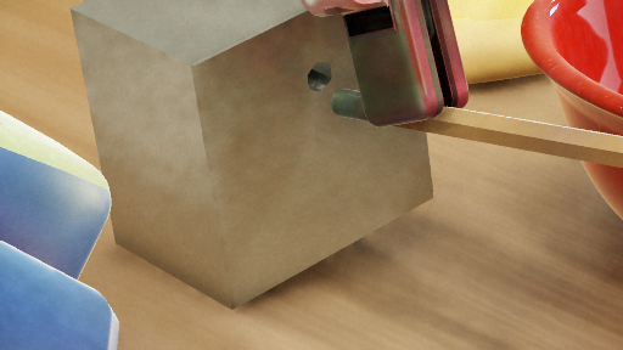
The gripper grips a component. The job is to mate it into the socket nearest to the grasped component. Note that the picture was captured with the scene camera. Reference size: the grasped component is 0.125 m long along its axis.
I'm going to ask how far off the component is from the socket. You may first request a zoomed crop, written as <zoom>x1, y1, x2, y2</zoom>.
<zoom>240, 10, 370, 140</zoom>
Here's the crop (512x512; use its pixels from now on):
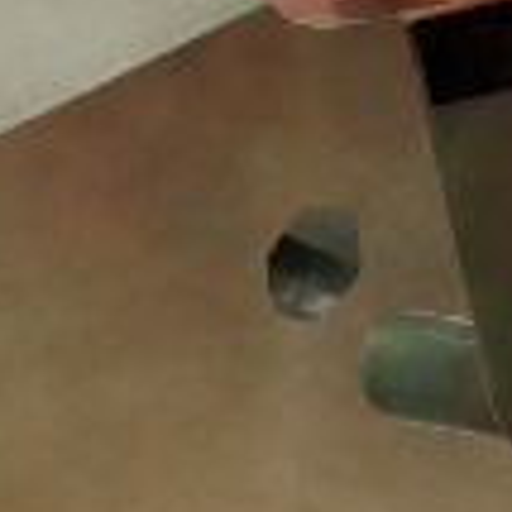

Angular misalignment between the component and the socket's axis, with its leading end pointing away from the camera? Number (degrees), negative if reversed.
4

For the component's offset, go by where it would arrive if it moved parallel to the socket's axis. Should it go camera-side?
No.

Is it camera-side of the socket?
Yes.

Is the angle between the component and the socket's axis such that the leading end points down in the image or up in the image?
Down
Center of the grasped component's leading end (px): (394, 363)
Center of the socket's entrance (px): (314, 263)
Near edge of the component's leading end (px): (355, 347)
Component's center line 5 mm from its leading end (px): (448, 373)
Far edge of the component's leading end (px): (433, 380)
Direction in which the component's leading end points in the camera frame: [-0.65, -0.14, 0.75]
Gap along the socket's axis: 11.6 mm
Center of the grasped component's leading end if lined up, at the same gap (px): (436, 318)
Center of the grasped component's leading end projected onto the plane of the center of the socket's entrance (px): (272, 308)
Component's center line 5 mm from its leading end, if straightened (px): (447, 388)
